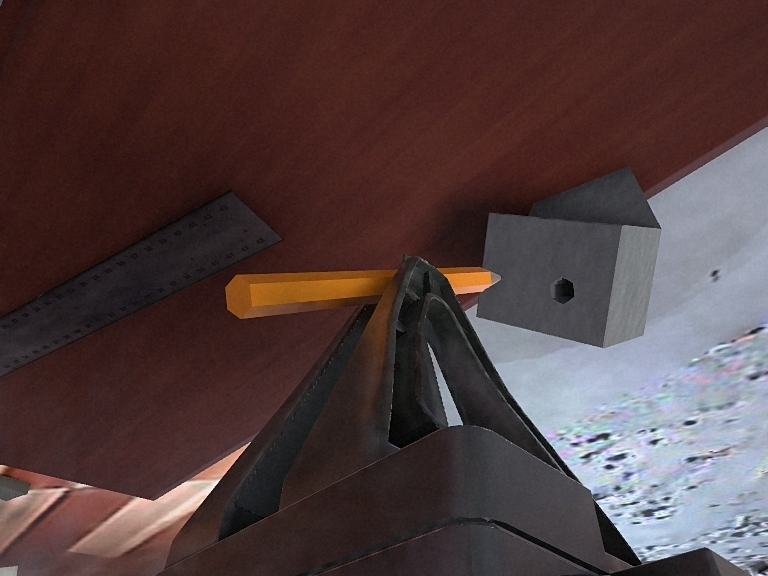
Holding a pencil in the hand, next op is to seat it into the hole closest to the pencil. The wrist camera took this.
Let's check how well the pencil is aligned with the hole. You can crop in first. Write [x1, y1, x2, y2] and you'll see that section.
[410, 170, 620, 380]
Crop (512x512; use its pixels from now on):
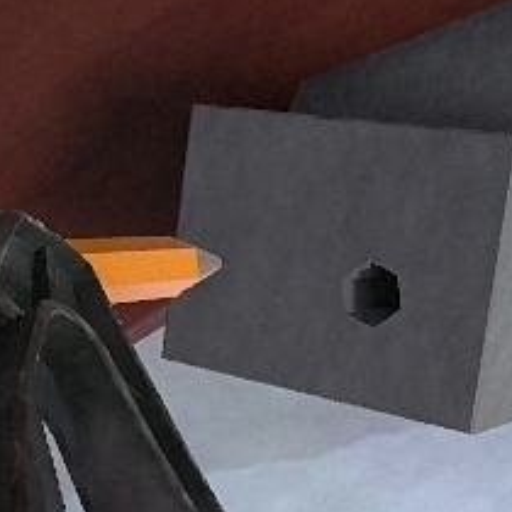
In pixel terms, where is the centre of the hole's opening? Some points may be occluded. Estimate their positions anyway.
(370, 294)
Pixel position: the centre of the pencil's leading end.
(228, 262)
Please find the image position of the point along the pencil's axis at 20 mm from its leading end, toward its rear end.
(162, 266)
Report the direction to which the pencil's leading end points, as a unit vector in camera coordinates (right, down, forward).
[0.59, -0.05, 0.80]
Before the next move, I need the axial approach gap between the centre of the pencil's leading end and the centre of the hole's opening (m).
0.0287
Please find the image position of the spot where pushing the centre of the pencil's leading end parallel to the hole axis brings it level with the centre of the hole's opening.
(323, 255)
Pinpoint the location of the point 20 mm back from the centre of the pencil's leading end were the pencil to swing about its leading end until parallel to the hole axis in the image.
(147, 267)
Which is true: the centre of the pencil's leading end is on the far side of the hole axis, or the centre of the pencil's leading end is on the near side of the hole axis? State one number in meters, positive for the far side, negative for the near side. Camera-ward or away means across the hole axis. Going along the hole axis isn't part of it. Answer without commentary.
0.0070
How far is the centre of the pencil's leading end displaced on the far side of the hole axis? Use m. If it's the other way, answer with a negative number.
0.0070
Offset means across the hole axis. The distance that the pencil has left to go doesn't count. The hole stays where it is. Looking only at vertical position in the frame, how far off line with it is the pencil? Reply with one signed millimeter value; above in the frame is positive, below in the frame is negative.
+6.5 mm
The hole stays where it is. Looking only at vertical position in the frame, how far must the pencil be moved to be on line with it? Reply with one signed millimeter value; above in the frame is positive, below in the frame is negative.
-6.5 mm
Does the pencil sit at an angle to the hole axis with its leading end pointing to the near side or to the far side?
Far side
